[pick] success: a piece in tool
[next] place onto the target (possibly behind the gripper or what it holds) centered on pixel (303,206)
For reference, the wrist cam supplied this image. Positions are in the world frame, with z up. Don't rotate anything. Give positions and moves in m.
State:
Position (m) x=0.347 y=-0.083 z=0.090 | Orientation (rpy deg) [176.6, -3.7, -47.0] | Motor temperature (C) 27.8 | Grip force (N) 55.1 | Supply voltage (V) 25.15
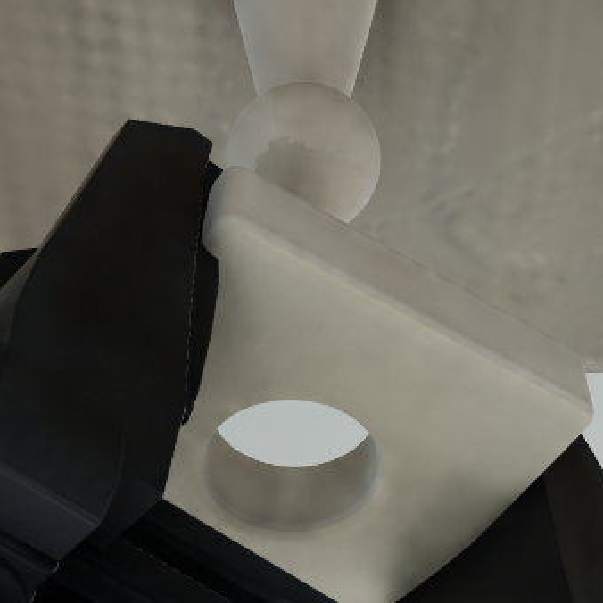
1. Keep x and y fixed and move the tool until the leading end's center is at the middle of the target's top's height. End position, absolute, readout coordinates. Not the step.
x=0.347 y=-0.083 z=0.057
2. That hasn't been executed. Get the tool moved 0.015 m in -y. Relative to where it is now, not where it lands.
x=0.000 y=-0.015 z=0.000
